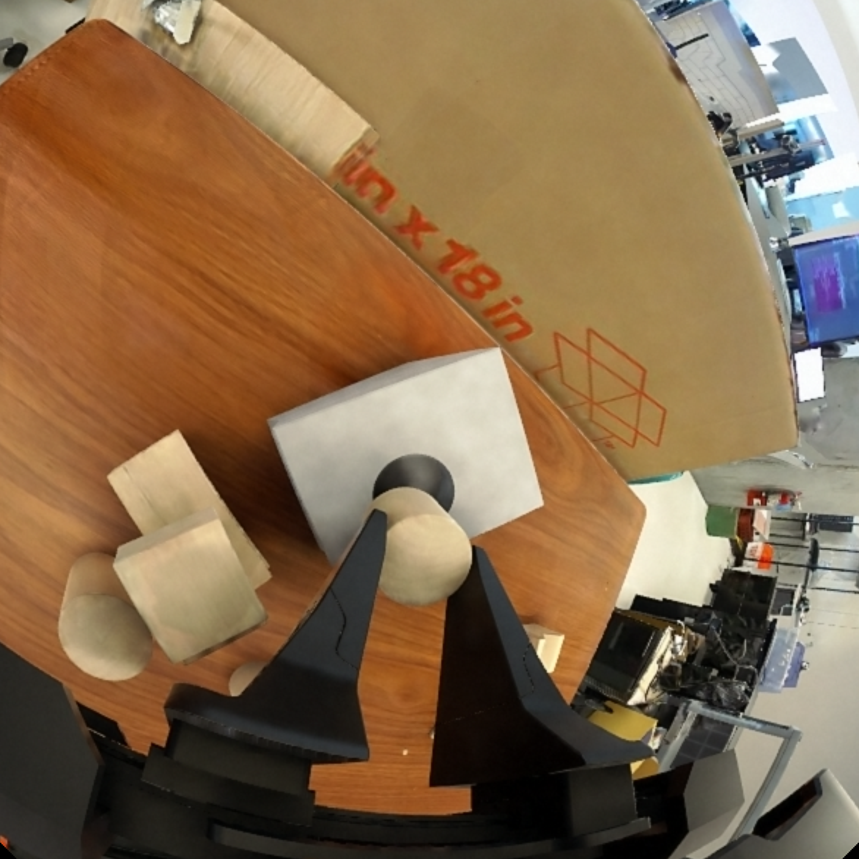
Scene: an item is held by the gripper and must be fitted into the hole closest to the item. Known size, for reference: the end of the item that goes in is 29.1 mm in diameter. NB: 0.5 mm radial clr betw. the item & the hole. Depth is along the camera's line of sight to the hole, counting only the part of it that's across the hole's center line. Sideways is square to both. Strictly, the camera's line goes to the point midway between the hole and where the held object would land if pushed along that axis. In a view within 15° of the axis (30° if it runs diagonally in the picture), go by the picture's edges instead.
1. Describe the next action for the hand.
Move the item 9.3 mm right and 5.3 mm towards the camera. Then guide it straight in.
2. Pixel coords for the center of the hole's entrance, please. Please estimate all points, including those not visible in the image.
[414, 494]
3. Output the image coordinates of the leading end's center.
[403, 526]
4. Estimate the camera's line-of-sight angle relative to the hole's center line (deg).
21°
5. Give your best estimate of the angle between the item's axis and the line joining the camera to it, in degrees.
23°
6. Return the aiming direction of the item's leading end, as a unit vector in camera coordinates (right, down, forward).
[-0.26, -0.07, 0.96]
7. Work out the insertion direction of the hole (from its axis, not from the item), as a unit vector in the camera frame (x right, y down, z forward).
[-0.24, -0.10, 0.97]
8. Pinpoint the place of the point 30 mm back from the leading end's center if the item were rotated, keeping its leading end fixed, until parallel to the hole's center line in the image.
[422, 564]
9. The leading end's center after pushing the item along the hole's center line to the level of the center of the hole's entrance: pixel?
[399, 518]
